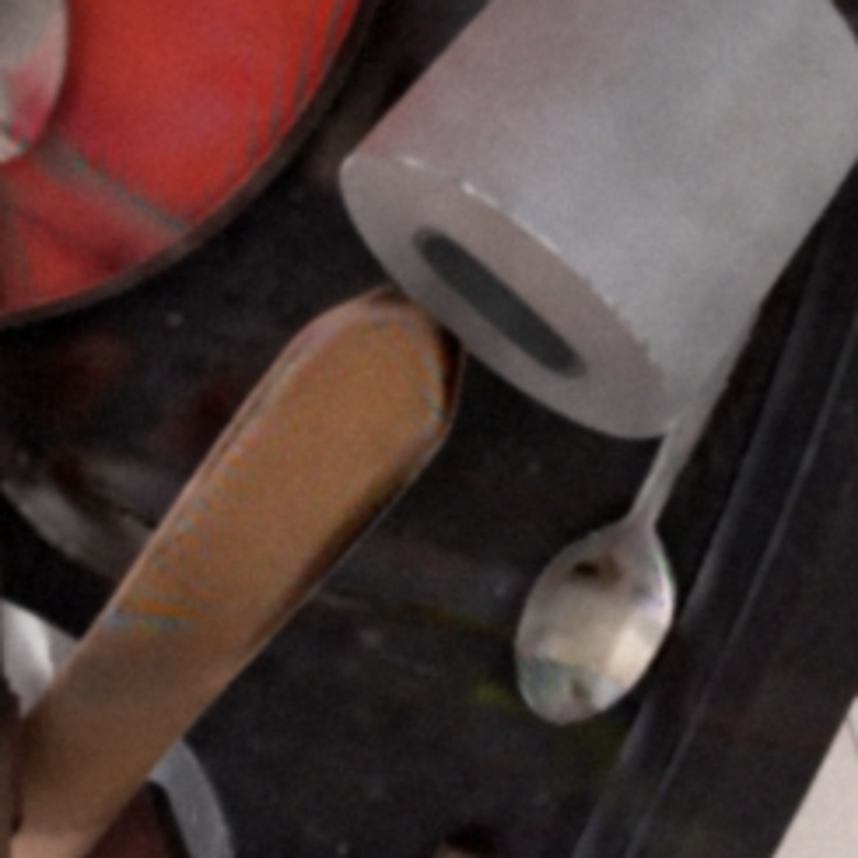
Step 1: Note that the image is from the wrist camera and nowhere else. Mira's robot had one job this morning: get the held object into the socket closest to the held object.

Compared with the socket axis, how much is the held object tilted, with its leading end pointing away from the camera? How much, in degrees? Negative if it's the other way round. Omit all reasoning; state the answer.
1

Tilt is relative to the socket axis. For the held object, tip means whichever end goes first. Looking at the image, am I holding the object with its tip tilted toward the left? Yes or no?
Yes

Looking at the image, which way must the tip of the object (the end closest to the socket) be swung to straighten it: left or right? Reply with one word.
right

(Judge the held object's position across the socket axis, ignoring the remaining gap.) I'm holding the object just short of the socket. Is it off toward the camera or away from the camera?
It's off away from the camera.

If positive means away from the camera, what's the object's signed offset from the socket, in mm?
+11.1 mm

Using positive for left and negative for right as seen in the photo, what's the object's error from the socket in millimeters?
+7.3 mm

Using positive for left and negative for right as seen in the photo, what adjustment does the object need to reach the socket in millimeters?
-7.3 mm

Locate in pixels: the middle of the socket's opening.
[498, 304]

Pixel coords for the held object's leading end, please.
[424, 317]

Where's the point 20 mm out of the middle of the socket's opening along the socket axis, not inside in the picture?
[412, 408]

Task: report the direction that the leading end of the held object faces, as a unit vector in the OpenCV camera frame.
[0.61, -0.76, 0.20]

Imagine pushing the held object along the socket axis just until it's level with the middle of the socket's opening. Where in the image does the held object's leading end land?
[447, 290]
